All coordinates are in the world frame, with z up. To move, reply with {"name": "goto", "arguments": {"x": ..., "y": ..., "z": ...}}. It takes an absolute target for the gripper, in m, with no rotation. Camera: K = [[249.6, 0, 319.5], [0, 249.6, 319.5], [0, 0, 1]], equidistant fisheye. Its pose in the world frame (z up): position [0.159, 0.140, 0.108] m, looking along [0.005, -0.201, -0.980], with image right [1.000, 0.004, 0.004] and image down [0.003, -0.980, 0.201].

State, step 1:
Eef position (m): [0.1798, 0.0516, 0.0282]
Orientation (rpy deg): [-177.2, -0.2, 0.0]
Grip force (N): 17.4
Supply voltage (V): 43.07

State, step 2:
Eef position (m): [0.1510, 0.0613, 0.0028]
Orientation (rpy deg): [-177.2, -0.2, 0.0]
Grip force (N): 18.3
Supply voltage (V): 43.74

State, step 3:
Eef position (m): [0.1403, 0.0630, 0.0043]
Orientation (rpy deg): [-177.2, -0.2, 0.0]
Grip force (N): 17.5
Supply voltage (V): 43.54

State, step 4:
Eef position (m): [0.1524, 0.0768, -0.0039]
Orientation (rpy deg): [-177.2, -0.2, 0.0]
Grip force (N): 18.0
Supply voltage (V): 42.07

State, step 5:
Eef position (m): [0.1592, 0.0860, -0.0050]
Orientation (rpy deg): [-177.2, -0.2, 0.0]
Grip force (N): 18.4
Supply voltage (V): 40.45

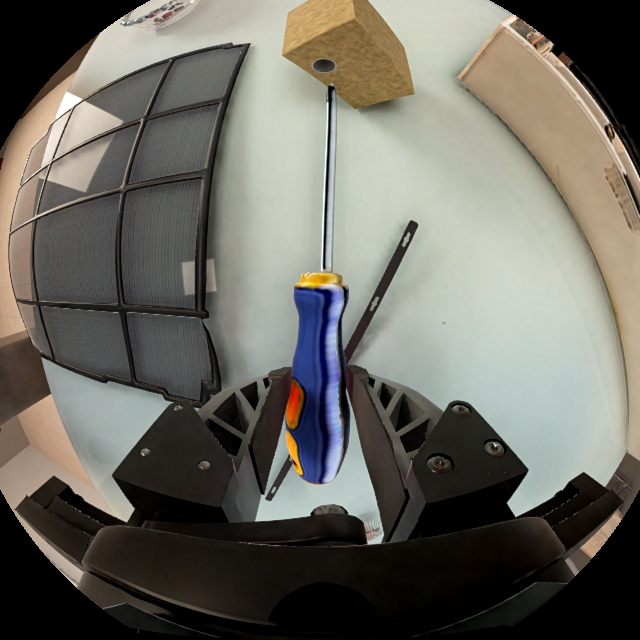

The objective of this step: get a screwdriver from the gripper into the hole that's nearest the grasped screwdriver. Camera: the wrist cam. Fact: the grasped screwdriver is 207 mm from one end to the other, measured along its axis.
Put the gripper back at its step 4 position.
{"name": "goto", "arguments": {"x": 0.1524, "y": 0.0768, "z": -0.0039}}
